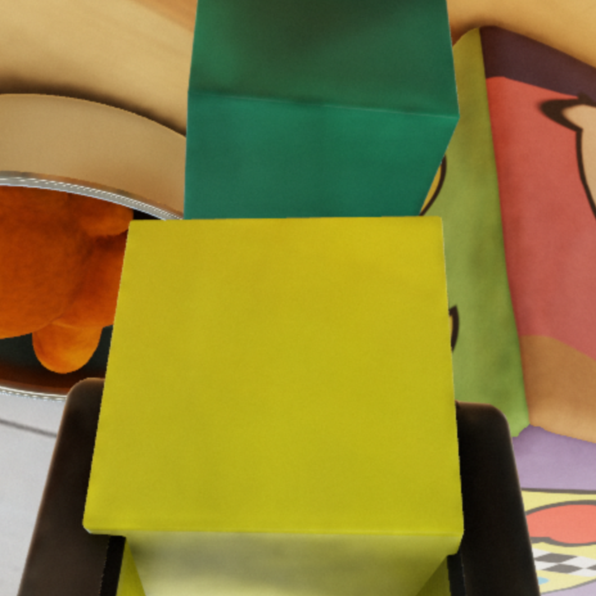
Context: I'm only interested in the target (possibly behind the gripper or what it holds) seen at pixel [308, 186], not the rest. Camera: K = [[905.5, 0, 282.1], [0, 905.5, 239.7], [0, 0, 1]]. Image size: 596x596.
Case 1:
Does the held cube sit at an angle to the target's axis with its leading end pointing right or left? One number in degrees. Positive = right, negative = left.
1
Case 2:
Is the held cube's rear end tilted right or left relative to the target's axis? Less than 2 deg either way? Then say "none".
none
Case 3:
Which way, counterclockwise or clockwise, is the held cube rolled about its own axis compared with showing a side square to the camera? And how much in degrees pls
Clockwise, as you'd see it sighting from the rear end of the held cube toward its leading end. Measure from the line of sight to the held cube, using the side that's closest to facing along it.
5 deg counterclockwise
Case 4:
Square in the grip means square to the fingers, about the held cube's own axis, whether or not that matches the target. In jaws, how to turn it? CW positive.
+7°
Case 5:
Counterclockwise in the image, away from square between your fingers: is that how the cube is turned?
Yes
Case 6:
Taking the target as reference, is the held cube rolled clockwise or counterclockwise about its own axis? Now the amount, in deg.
11 deg counterclockwise
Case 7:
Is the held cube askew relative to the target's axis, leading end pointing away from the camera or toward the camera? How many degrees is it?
0 deg
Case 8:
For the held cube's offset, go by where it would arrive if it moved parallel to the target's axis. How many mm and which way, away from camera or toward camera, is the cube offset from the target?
3.6 mm toward the camera.
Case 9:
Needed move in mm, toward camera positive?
-3.6 mm
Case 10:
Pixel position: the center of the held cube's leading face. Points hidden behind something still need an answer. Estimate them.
x=293, y=297
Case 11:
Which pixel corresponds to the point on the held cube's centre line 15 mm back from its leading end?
x=288, y=433
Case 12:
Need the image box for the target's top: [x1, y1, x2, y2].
[180, 90, 463, 260]
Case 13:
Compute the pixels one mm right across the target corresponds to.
8.4
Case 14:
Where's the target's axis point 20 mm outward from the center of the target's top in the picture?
x=306, y=336
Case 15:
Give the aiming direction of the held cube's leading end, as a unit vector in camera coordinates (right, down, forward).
[0.04, -0.84, 0.54]
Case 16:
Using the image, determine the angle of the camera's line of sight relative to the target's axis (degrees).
53
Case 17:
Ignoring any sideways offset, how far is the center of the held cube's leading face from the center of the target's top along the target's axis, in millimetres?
17.3 mm
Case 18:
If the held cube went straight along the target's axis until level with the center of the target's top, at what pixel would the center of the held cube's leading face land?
x=295, y=167
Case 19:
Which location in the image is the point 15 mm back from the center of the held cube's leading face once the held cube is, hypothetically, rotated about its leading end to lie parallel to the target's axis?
x=291, y=432
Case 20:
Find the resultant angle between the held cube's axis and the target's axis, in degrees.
1
